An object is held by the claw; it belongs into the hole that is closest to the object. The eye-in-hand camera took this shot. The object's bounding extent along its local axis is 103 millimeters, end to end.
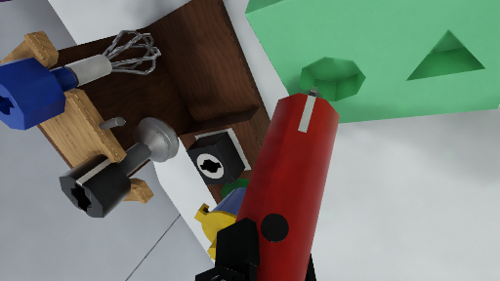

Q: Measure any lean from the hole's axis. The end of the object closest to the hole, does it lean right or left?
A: It leans right.
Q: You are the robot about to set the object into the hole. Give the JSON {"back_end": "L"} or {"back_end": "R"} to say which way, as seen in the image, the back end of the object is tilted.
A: {"back_end": "L"}
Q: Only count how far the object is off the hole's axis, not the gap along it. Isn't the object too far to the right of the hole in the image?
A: No
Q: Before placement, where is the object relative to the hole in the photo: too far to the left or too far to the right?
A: It's too far to the left.
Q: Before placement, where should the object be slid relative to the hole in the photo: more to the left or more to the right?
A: It should be slid more to the right.
